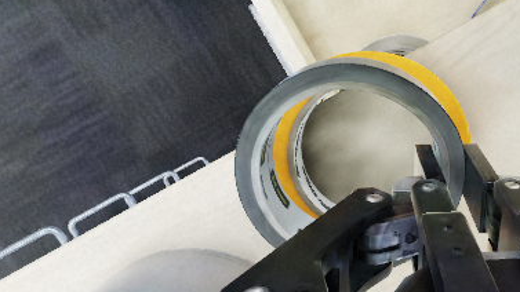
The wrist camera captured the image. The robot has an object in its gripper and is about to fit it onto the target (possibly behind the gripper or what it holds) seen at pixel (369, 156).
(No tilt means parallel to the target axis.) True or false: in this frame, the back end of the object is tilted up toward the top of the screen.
False
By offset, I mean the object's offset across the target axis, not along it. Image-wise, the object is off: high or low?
High
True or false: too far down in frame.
False
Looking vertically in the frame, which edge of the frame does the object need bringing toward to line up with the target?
The bottom edge
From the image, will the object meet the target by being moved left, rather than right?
No
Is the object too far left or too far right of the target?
left
